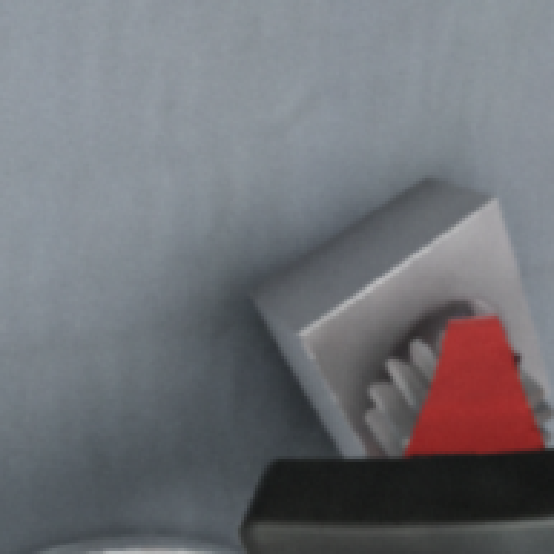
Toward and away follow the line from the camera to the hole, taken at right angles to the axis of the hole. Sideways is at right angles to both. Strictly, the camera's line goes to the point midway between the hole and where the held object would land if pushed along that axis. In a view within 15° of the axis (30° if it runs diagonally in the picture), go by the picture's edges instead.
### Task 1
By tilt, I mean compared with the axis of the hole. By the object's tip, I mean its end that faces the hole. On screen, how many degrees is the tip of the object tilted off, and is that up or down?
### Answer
11°, up
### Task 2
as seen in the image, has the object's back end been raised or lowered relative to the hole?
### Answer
it's been lowered.
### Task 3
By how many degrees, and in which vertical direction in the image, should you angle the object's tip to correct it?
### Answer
11° down
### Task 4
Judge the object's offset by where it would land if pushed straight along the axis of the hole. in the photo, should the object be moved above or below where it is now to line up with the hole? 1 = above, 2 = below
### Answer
1
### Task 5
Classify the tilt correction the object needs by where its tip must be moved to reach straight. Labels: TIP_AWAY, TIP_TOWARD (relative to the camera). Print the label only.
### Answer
TIP_TOWARD
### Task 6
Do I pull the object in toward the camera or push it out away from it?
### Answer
Push it out away from the camera, 8.6 mm.
